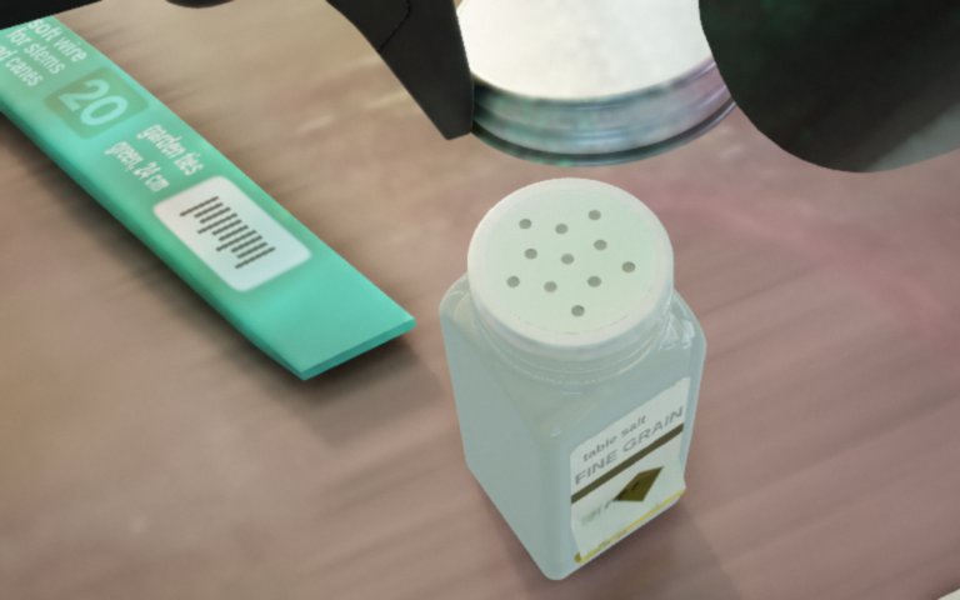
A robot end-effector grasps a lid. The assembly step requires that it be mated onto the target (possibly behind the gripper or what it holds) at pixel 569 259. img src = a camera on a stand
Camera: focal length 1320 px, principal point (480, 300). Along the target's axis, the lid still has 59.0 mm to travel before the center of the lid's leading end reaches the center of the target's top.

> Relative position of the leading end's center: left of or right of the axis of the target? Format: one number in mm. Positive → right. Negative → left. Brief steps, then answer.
Leading end at (599, 76), target at (569, 259)
Gap along the axis ≈ 59.0 mm
Pushed straight on, it lands at (595, 289)
Its miss has a component of 26.4 px right
Scale that way ≈ 5.32 px/mm
Offset = 26.4 / 5.32 = 5.0 mm
=> 5.0
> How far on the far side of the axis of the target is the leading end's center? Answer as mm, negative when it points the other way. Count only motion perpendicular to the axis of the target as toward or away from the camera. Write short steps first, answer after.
Leading end at (599, 76), target at (569, 259)
Gap along the axis ≈ 59.0 mm
Pushed straight on, it lands at (595, 289)
Its miss has a component of 30.1 px closer to the camera
Scale that way ≈ 4.44 px/mm
Offset = 30.1 / 4.44 = 6.8 mm
=> -6.8
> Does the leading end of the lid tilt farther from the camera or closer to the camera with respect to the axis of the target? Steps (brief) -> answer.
If it were straight, the lid would be seen about 42° from end-on
It's seen about 56° from end-on
Its top leans 56 - 42 = 14° farther from the camera, so its leading end points closer to the camera
=> closer
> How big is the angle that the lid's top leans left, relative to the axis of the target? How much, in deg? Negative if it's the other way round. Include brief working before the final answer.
Leading end at (599, 76)
10 mm back along its center line: (594, 18)
If it were straight, that would be at (600, 28)
The difference has a component of 5.3 px left
At about 7.0 px/mm, that's 5.3 / 7.0 = 0.8 mm
Its top leans asin(0.8 / 10) = 5° that way, so its leading end points right
=> 5
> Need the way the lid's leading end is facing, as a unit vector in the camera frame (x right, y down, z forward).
[0.13, 0.72, 0.68]
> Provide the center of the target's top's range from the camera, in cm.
25.2 cm
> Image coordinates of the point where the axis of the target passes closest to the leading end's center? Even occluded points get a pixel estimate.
(566, 42)
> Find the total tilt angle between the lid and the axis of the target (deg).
15
